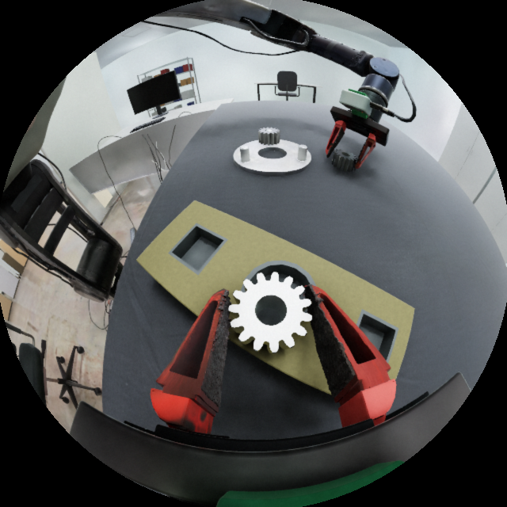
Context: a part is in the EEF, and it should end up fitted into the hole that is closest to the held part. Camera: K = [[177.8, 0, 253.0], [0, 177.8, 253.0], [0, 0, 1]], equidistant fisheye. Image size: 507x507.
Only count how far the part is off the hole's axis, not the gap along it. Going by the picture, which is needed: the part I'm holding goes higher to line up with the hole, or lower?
higher

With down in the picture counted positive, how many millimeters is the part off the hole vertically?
16.5 mm

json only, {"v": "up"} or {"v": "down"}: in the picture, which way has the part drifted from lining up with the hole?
{"v": "down"}

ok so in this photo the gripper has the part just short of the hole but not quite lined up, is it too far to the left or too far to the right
too far to the left

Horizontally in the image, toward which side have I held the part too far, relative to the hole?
The left.
